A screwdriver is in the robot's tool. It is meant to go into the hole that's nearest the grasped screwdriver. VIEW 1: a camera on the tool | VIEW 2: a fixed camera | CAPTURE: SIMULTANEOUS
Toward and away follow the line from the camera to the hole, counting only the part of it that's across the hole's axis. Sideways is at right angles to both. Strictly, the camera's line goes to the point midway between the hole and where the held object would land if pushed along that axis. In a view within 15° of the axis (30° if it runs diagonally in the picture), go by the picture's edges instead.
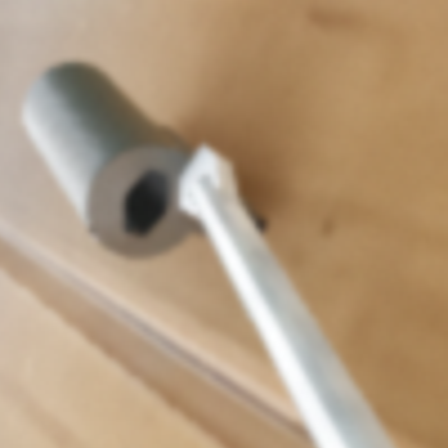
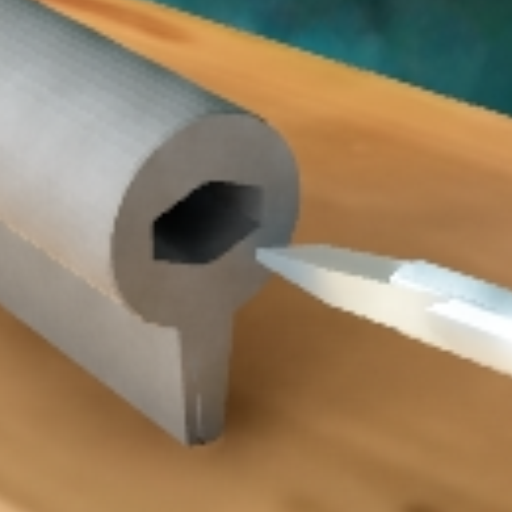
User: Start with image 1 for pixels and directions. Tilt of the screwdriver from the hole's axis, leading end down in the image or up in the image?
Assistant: Down

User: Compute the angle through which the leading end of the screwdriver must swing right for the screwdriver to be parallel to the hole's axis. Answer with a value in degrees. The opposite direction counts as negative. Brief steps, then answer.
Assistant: Leading end at [193, 164]
50 mm back along its center line: [255, 272]
If it were straight, that would be at [313, 286]
The difference has a component of 57.6 px left
At about 7.57 px/mm, that's 57.6 / 7.57 = 7.6 mm
Its back end leans asin(7.6 / 50) = 9° that way, so its leading end points right
=> -9

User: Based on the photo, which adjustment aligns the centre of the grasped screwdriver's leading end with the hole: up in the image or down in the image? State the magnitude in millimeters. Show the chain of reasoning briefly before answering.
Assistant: Leading end at [193, 164], hole at [146, 203]
Gap along the axis ≈ 0.3 mm
Pushed straight in, it lands at [192, 163]
Its miss has a component of 35.8 px up in the image
Scale that way ≈ 5.86 px/mm
Offset = 35.8 / 5.86 = 6.1 mm
=> 6.1 mm down

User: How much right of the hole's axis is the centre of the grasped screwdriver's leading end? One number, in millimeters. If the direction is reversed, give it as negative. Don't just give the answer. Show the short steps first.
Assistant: Leading end at [193, 164], hole at [146, 203]
Gap along the axis ≈ 0.3 mm
Pushed straight in, it lands at [192, 163]
Its miss has a component of 46.0 px right
Scale that way ≈ 6.03 px/mm
Offset = 46.0 / 6.03 = 7.6 mm
=> 7.6
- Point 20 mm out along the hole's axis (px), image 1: [182, 249]
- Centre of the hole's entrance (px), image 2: [207, 223]
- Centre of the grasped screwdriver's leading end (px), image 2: [289, 252]
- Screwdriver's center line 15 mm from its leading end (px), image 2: [402, 293]
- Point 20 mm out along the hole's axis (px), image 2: [361, 316]
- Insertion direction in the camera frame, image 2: [-0.47, -0.36, 0.81]
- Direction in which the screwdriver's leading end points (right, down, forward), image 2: [-0.44, -0.22, 0.87]
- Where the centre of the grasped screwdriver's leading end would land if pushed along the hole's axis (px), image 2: [287, 250]
